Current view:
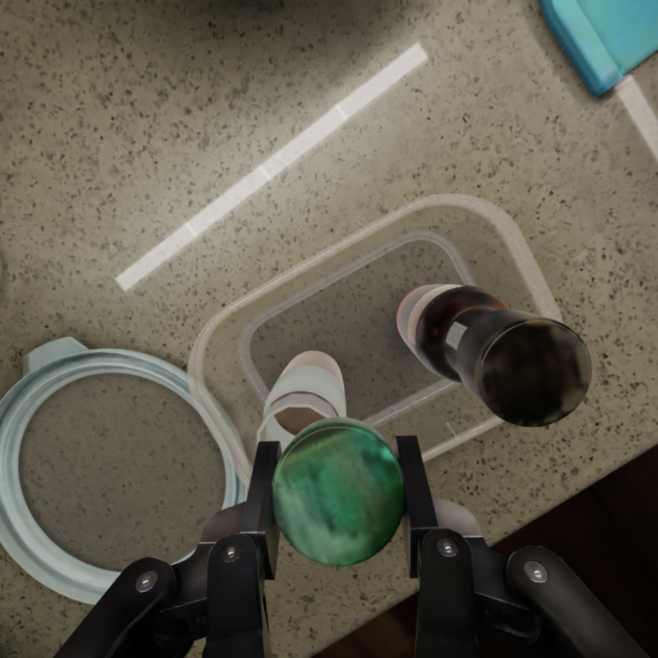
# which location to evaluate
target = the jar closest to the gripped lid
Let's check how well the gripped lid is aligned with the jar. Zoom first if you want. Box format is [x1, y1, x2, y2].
[240, 360, 490, 610]
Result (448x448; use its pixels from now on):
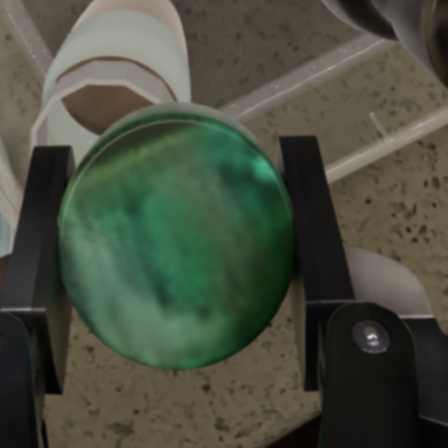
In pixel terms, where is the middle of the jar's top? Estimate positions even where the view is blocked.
(105, 151)
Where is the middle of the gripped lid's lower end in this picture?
(177, 214)
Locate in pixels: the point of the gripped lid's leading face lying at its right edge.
(287, 231)
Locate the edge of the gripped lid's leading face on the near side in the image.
(192, 102)
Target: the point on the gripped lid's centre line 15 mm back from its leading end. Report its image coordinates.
(175, 235)
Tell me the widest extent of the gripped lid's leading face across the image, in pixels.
230 px
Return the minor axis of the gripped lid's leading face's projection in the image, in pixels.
215 px
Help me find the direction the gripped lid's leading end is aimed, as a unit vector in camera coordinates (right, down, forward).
[0.04, 0.12, 0.99]
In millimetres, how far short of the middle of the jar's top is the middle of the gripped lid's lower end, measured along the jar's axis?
33.1 mm
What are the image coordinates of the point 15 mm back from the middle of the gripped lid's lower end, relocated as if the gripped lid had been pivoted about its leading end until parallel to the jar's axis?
(176, 258)
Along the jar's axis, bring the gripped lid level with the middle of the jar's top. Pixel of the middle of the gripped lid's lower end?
(178, 144)
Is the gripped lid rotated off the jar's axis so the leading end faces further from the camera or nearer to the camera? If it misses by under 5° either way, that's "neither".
Further
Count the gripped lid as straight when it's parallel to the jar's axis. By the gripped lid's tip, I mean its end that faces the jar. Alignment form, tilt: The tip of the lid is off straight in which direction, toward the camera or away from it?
The tip is off straight by 15° away from the camera.
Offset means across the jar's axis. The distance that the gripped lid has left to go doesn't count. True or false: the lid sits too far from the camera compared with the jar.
False
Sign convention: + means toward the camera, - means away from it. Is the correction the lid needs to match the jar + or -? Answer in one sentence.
The correction is -.
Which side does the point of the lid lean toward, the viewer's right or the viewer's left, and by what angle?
The viewer's right, 3°
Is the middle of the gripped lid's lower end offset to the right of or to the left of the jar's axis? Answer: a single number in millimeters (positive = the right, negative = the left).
16.8
